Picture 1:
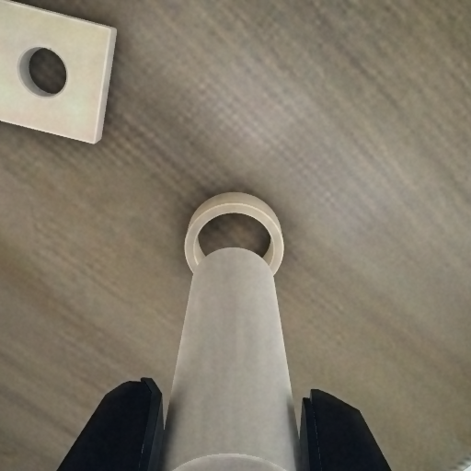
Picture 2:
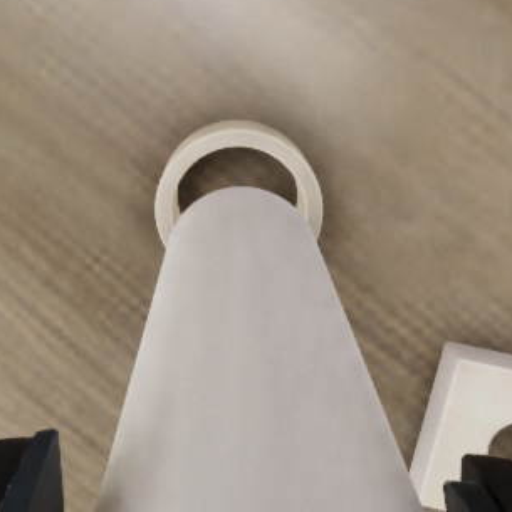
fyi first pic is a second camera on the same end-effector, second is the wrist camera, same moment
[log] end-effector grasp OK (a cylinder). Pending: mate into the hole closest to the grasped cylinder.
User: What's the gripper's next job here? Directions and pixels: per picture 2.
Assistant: It's lined up and straight, so push it straight in.
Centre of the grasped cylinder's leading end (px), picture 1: [233, 284]
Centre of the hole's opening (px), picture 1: [234, 250]
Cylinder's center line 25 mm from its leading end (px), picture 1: [232, 323]
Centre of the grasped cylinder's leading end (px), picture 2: [241, 259]
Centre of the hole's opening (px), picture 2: [238, 212]
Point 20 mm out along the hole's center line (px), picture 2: [240, 241]
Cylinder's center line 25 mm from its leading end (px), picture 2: [245, 323]
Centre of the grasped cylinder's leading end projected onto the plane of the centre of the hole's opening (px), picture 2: [237, 212]
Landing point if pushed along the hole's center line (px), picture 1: [234, 250]
